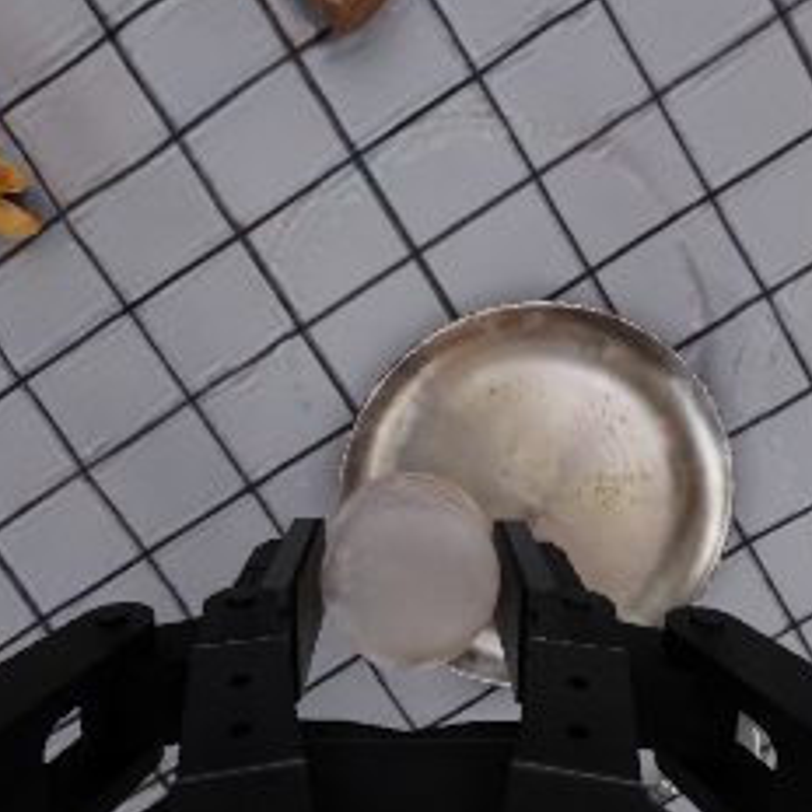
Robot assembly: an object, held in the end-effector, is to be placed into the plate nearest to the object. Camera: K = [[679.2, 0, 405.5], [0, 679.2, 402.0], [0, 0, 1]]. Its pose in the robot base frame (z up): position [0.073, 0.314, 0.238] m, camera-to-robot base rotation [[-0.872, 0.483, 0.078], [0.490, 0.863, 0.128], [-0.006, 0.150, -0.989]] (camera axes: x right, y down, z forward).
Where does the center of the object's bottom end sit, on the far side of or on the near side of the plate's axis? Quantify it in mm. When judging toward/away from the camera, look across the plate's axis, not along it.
near side, 25.8 mm
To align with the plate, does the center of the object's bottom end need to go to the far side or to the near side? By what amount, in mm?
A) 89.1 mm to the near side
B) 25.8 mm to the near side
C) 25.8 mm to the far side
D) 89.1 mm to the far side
C
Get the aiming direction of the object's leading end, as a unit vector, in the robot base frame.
[-0.03, -0.03, -1.00]
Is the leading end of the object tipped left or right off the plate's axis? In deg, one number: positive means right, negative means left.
1.1
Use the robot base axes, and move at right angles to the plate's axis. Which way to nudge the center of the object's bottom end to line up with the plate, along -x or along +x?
-x
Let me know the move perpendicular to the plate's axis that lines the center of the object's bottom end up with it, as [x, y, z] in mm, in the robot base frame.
[-33.3, 32.1, 0.0]
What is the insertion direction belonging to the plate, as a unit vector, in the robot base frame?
[0.00, 0.00, -1.00]
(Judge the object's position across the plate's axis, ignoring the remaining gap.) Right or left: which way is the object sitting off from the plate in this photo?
left
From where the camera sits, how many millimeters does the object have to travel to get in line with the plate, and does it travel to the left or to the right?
38.3 mm, to the right
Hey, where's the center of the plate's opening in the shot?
(538, 502)
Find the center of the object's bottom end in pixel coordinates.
(409, 551)
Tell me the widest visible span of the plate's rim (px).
388 px
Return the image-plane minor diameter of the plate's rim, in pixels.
367 px
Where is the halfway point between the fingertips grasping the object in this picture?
(409, 569)
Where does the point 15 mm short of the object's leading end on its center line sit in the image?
(409, 579)
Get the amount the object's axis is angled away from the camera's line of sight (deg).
23.4°
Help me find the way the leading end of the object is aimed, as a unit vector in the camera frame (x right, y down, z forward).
[0.01, -0.19, 0.98]
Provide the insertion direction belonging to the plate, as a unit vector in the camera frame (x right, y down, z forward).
[0.01, -0.15, 0.99]
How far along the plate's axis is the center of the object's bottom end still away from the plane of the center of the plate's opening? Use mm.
Can't tell exactly at this size: probably 58 to 83 mm. A closer look would help.
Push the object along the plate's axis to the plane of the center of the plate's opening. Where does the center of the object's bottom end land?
(409, 469)
